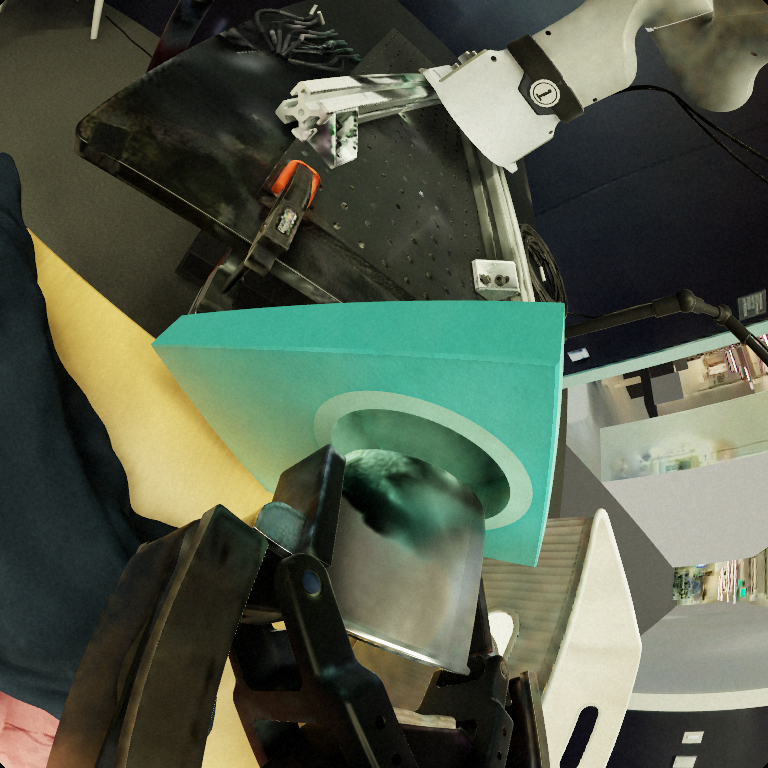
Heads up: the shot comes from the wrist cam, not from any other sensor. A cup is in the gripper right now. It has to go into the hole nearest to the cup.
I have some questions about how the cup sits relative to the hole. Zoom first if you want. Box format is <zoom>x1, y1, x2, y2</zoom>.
<zoom>300, 400, 620, 720</zoom>
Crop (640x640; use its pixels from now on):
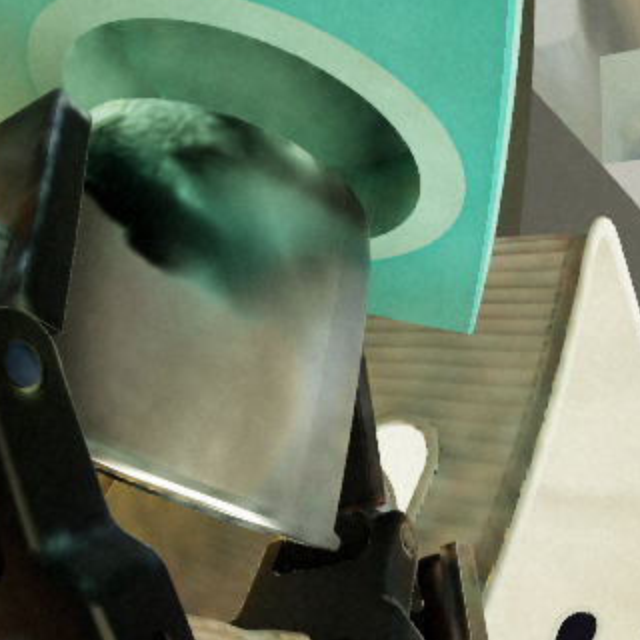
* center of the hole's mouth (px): (232,150)
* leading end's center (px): (220,186)
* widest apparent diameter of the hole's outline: 380 px
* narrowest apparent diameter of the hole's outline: 182 px
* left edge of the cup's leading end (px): (80,126)
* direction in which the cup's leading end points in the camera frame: [0.38, -0.69, 0.61]
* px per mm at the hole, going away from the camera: 2.6
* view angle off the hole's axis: 62°
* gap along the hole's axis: 2.9 mm
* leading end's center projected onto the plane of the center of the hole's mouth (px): (225,173)
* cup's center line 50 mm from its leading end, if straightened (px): (101,433)
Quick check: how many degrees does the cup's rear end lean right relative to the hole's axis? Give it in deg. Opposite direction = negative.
1
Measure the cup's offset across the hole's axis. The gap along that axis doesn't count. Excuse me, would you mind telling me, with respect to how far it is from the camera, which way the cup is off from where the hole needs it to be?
Too far from the camera
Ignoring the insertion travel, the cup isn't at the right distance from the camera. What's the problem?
It's too far from the camera.
